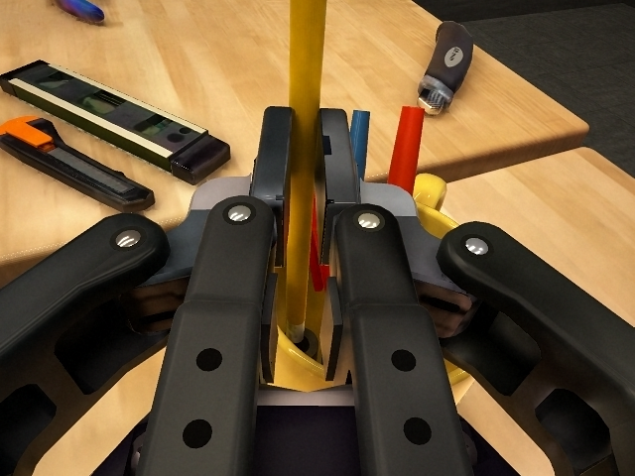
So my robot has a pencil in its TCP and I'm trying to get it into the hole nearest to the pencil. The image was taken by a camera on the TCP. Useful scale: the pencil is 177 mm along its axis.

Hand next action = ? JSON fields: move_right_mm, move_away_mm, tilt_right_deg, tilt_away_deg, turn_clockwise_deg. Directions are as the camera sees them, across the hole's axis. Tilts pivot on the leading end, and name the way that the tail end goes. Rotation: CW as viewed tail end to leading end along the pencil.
{"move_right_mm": 2.3, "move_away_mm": -3.1, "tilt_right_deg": 1, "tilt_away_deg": 1, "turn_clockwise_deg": 0}
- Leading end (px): [294, 335]
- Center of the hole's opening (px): [299, 343]
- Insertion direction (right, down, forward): [-0.07, 0.69, 0.72]
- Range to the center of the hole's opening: 19.7 cm
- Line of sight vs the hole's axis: 30 degrees
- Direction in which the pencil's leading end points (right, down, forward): [-0.06, 0.68, 0.73]
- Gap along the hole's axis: 0.9 mm
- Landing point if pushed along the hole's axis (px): [294, 336]
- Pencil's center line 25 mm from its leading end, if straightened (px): [296, 301]
